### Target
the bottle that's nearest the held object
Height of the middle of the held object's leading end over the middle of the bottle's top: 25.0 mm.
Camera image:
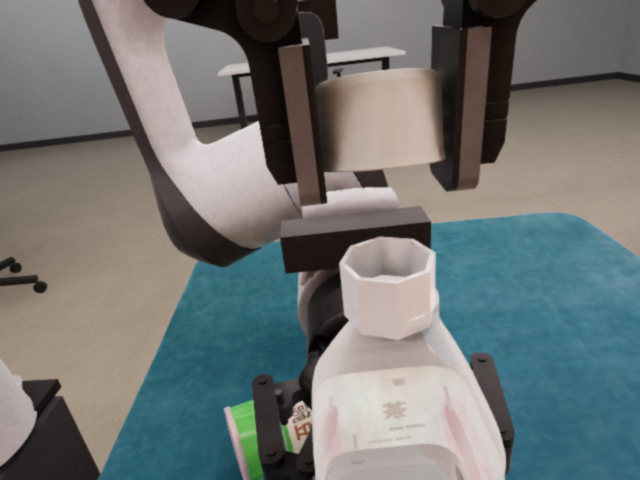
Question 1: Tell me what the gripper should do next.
Tilt the held object's top 13.3° to the near side, pivoting on its lower end. Shift the held object 1 mm right and 5 mm to the near side. Then guide it straight on.
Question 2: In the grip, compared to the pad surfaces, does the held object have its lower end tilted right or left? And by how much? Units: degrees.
0.1° left
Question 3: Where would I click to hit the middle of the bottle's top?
[387, 257]
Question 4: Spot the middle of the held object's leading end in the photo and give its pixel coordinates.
[381, 164]
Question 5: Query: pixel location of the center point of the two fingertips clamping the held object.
[381, 162]
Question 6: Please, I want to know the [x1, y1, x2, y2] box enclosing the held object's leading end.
[319, 157, 445, 172]
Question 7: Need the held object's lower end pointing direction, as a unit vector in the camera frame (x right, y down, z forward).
[0.10, 0.97, 0.23]
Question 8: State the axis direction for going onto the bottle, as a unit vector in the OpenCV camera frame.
[0.10, 0.89, 0.45]
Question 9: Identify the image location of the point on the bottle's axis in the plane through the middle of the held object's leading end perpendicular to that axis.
[383, 170]
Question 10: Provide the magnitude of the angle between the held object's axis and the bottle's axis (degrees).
13.4
